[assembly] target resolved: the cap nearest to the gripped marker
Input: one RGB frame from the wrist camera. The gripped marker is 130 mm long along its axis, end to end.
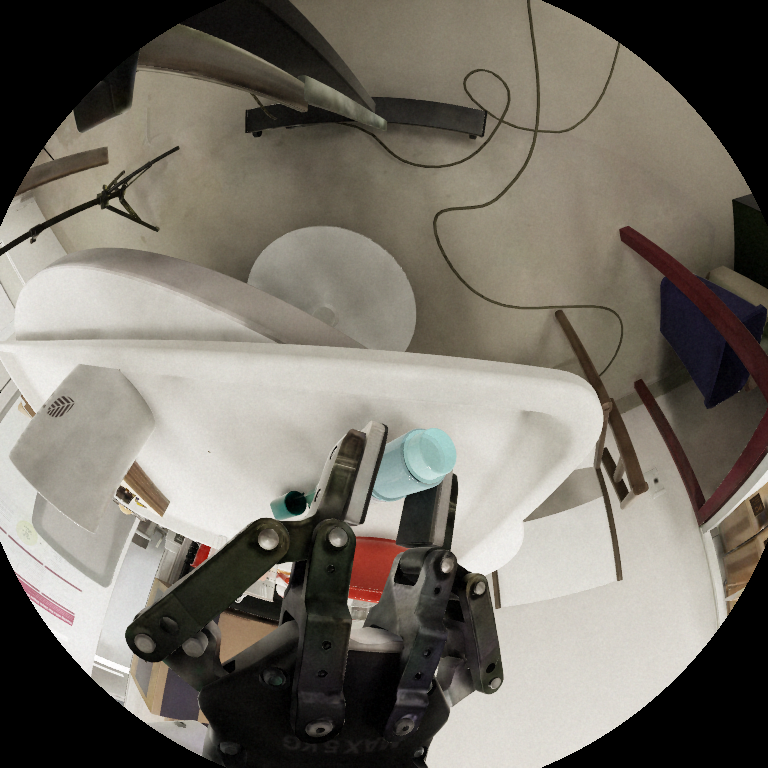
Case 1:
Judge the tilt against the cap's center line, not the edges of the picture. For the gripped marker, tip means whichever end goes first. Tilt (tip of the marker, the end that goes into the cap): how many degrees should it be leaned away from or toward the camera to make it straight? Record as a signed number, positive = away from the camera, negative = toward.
-14°
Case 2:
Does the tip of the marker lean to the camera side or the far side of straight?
It leans to the far side, by 14°.
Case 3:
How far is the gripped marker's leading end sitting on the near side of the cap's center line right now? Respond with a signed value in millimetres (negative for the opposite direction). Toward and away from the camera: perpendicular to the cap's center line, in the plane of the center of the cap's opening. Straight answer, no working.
-9
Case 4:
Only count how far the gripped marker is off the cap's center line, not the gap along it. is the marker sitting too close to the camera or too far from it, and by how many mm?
too far from the camera, 9 mm
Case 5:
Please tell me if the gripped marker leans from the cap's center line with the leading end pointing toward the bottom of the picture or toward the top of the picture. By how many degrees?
0 deg
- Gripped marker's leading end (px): (314, 500)
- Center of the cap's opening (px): (295, 503)
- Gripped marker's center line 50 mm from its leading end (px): (341, 490)
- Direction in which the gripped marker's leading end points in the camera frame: [-0.50, 0.46, 0.73]
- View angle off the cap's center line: 29 deg
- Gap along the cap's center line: 10 mm
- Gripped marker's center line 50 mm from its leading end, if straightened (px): (358, 483)
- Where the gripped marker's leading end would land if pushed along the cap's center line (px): (308, 503)
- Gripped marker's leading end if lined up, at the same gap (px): (302, 500)
